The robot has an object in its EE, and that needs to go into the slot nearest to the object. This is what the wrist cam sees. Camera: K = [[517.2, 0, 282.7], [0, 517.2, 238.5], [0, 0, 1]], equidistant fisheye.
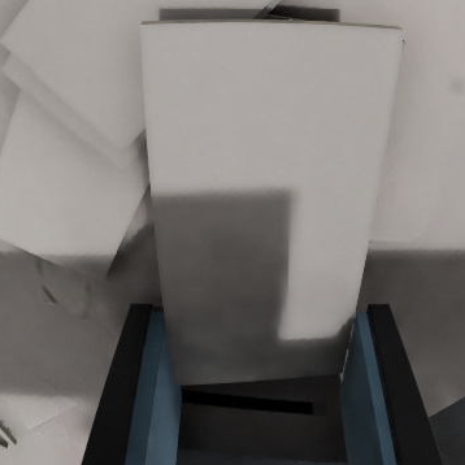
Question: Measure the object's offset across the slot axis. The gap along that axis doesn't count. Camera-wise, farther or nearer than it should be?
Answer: Nearer
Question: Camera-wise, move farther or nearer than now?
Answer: Farther
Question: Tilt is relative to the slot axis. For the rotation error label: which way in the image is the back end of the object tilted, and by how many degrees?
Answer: Left, 8°
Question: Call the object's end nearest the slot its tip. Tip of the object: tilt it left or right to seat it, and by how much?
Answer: Left by 8°
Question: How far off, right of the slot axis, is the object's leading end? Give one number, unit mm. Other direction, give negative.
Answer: 3.4
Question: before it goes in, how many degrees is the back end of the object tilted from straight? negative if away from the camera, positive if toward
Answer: +3°
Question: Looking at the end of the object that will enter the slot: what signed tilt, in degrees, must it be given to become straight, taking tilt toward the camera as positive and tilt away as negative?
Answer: 3°
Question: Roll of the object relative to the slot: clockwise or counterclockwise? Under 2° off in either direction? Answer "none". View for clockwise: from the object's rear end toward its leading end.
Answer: counterclockwise
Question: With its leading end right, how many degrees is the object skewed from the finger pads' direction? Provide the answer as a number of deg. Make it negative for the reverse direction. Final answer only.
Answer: -1
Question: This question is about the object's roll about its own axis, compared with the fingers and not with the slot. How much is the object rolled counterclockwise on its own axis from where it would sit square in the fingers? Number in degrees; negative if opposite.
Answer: 6
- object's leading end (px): (258, 376)
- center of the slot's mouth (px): (237, 402)
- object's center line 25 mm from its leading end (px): (262, 288)
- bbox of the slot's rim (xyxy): [158, 387, 313, 414]
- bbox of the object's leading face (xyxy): [174, 365, 342, 385]
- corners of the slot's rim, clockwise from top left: (159, 387), (312, 402), (313, 414), (158, 398)
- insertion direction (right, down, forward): [-0.20, 0.81, 0.55]
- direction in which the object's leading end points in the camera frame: [-0.06, 0.81, 0.58]
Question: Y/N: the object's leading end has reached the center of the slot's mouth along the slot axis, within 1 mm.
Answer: no
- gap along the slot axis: 15.5 mm
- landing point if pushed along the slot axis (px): (247, 417)
